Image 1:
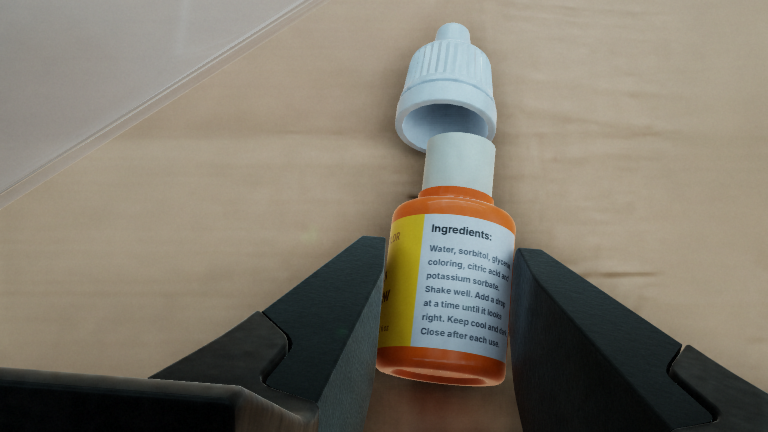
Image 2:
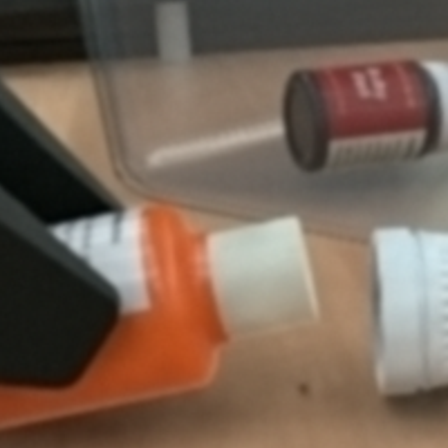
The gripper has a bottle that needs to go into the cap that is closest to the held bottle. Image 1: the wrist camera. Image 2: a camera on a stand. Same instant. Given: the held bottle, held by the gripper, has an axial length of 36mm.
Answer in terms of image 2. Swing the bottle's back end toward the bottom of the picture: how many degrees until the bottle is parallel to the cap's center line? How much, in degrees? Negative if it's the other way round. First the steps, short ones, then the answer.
Leading end at (307, 269)
10 mm back along its center line: (210, 289)
If it were straight, that would be at (207, 273)
The difference has a component of 15.7 px toward the bottom of the picture
At about 9.98 px/mm, that's 15.7 / 9.98 = 1.6 mm
Its back end leans asin(1.6 / 10) = 9° that way, so its leading end points toward the top of the picture
Answer: -9
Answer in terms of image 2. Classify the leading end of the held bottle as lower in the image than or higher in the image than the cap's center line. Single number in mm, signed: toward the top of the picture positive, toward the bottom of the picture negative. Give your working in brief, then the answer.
Leading end at (307, 269), cap at (376, 312)
Gap along the axis ≈ 7.1 mm
Pushed straight in, it lands at (377, 265)
Its miss has a component of 46.4 px toward the top of the picture
Scale that way ≈ 9.77 px/mm
Offset = 46.4 / 9.77 = 4.7 mm
Answer: 4.7
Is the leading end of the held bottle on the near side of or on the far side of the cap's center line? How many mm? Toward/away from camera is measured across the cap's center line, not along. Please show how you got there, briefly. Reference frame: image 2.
Image 2: leading end at (307, 269), cap at (376, 312)
Image 1: leading end at (461, 146), cap at (444, 129)
Let g be the gap along the axis, d the offset away from image 2's camera, and s the offset downward in image 2
s ≈ -4.7 mm
In image 2 it looks 6.8 mm out along the axis: 1.0 g + 0.07 d = 6.8
In image 1 it looks 2.8 mm across the axis (right is positive): -0.96 d + 0.29 s = 2.8
Solving: g = 7.1 mm, d = -4.3 mm
Answer: near side, 4.3 mm
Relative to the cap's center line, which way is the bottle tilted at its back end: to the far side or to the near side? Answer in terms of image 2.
far side
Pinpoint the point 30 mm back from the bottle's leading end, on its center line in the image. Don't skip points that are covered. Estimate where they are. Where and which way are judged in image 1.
(442, 335)
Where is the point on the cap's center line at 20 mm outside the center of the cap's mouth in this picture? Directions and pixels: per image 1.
(435, 234)
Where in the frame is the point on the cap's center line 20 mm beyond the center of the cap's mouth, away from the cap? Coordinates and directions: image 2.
(185, 321)
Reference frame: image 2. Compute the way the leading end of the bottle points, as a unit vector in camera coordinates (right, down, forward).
[0.98, -0.20, -0.06]
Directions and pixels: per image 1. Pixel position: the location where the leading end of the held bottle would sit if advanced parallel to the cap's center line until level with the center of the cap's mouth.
(463, 110)
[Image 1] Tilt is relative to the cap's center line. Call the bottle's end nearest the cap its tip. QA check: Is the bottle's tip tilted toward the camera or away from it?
The tip is tilted 10° toward the camera.
